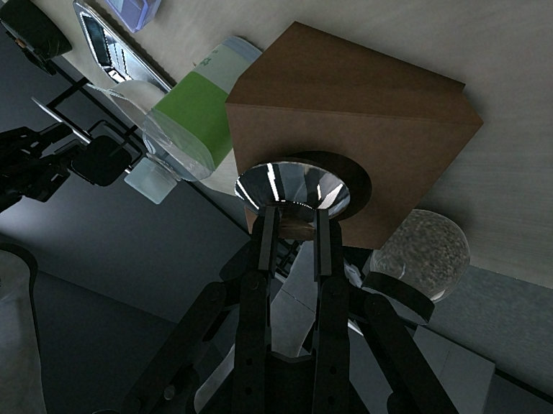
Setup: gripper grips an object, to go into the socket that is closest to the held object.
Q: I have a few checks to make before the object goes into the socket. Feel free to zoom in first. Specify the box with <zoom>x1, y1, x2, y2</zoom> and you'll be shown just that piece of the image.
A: <zoom>170, 40, 470, 340</zoom>
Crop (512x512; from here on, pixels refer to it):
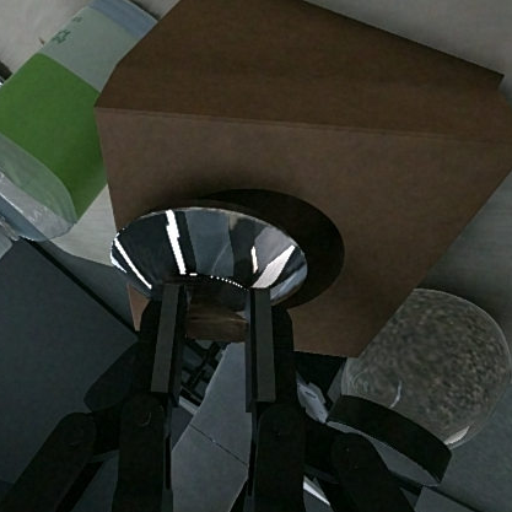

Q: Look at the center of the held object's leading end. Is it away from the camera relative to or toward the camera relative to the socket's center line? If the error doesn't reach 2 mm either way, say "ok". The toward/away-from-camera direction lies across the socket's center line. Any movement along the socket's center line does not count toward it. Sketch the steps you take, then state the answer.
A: Leading end at (207, 256), socket at (245, 262)
Gap along the axis ≈ 6.1 mm
Pushed straight in, it lands at (209, 245)
Its miss has a component of 14.0 px toward the camera
Scale that way ≈ 1.54 px/mm
Offset = 14.0 / 1.54 = 9.1 mm
Final answer: toward

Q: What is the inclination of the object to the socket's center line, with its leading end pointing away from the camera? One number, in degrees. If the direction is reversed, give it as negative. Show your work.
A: If it were straight, the object would be seen about 49° from end-on
It's seen about 57° from end-on
Its back end leans 57 - 49 = 8° away from the camera, so its leading end points toward the camera
Final answer: -8

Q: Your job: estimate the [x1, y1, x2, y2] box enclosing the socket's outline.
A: [155, 189, 344, 313]

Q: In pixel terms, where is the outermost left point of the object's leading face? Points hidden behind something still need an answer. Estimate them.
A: (125, 249)

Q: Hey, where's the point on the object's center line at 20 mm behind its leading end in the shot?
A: (202, 298)

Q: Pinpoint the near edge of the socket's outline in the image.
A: (256, 188)

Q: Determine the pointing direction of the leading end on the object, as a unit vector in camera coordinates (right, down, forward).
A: [0.13, -0.87, 0.47]
